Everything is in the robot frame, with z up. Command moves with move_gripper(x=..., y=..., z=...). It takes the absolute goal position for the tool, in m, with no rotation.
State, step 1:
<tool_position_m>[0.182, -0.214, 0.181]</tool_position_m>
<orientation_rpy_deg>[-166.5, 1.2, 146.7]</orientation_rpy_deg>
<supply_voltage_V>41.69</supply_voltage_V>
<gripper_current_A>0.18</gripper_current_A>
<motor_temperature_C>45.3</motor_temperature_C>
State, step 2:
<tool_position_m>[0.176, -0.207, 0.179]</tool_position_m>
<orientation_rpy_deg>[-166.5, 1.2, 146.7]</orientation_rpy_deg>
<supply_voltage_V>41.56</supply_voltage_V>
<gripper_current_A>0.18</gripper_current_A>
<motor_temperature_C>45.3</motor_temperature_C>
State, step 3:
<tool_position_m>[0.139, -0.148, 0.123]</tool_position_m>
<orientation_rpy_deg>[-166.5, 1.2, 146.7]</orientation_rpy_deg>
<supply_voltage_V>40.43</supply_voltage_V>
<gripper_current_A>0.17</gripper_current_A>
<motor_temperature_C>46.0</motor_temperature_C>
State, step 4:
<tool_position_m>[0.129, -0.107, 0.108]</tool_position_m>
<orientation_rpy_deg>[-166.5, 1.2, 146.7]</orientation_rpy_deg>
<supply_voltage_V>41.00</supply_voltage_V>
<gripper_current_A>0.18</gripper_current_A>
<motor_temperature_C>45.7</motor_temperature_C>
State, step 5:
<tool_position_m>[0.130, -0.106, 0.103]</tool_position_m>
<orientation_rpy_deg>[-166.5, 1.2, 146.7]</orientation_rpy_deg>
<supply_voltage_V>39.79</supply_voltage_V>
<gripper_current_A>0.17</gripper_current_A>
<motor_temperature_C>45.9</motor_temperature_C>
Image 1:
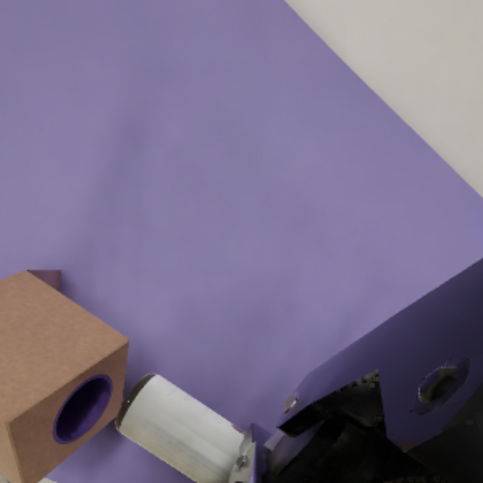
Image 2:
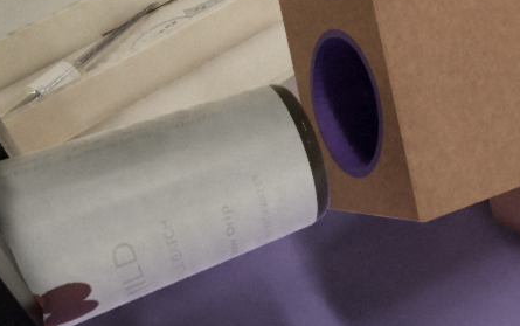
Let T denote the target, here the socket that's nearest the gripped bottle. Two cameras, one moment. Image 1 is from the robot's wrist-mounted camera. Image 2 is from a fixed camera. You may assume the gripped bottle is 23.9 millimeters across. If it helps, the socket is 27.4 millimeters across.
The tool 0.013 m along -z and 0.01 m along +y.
move_gripper(x=0.130, y=-0.096, z=0.090)
